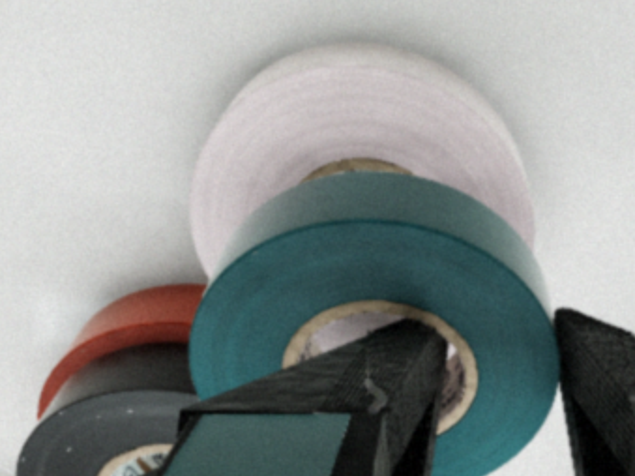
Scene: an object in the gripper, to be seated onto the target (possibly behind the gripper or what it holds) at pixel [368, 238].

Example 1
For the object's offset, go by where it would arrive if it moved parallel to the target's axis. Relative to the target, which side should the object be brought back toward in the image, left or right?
Left
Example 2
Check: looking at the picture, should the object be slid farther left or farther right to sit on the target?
Farther left
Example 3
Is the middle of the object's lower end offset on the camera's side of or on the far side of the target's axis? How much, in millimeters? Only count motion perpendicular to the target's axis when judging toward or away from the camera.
Far side, 9 mm
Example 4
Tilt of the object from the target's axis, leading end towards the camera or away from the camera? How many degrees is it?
Towards, 4 degrees
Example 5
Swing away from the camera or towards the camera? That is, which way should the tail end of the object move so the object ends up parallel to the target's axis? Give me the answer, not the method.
Towards
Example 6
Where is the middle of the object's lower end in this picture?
(388, 323)
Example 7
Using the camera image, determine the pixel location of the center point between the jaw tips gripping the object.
(502, 326)
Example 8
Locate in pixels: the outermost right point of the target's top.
(532, 265)
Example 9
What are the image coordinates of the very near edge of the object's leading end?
(410, 173)
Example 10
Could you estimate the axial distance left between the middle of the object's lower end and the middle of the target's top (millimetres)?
20 mm
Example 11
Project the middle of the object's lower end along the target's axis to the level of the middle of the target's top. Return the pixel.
(392, 277)
